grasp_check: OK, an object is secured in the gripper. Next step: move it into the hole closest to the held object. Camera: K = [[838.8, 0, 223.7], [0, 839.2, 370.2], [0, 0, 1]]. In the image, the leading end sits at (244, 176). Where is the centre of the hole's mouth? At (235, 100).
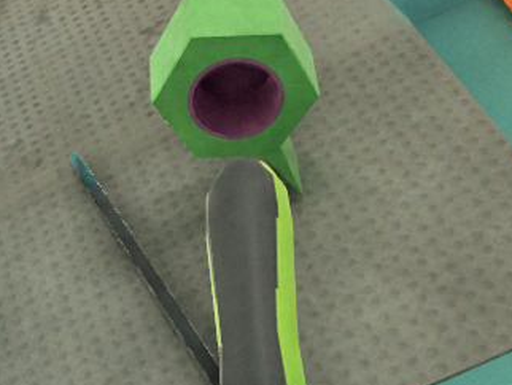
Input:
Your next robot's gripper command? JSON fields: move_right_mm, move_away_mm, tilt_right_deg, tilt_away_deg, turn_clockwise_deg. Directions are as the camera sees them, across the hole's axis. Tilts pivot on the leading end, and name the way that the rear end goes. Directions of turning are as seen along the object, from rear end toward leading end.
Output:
{"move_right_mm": -0.1, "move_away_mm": 0.2, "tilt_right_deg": 1, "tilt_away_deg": -1, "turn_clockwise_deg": 0}
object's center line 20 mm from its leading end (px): (251, 248)
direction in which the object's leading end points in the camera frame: [-0.05, -0.83, 0.55]
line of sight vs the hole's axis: 38°
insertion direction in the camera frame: [-0.06, -0.82, 0.57]
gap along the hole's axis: 25.5 mm
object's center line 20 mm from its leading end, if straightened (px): (252, 246)
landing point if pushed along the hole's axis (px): (236, 99)
